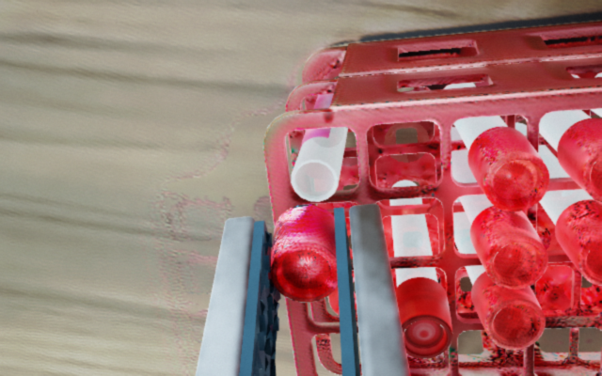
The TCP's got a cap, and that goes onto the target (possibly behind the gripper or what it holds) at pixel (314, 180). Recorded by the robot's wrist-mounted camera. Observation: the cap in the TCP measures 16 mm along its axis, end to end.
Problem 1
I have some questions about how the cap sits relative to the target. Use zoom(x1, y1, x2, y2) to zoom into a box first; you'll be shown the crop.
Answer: zoom(220, 120, 390, 290)
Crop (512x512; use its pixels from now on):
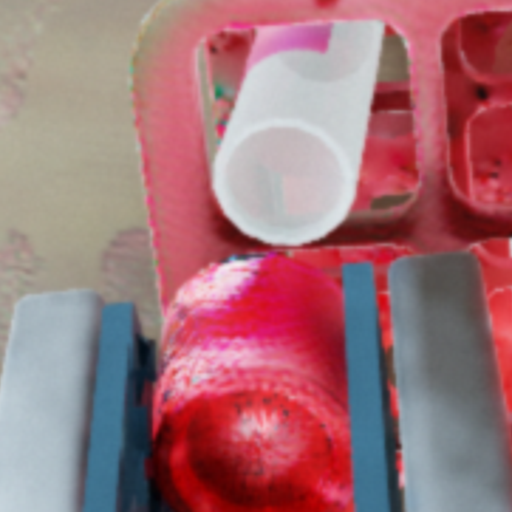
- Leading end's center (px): (262, 341)
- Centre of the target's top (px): (283, 182)
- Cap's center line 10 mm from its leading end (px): (259, 413)
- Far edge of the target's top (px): (267, 245)
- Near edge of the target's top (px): (300, 117)
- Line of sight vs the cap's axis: 29°
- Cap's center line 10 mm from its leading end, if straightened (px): (244, 411)
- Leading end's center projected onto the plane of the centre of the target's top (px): (290, 231)
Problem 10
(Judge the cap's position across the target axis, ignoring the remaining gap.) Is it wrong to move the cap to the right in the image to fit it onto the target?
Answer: Yes
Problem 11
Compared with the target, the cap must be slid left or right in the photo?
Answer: Left
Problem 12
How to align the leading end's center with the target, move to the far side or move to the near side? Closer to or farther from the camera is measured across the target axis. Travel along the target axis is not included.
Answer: Near side
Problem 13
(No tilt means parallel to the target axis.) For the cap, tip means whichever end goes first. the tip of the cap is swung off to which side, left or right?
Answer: left
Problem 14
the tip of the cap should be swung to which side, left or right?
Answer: right
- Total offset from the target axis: 4.3 mm
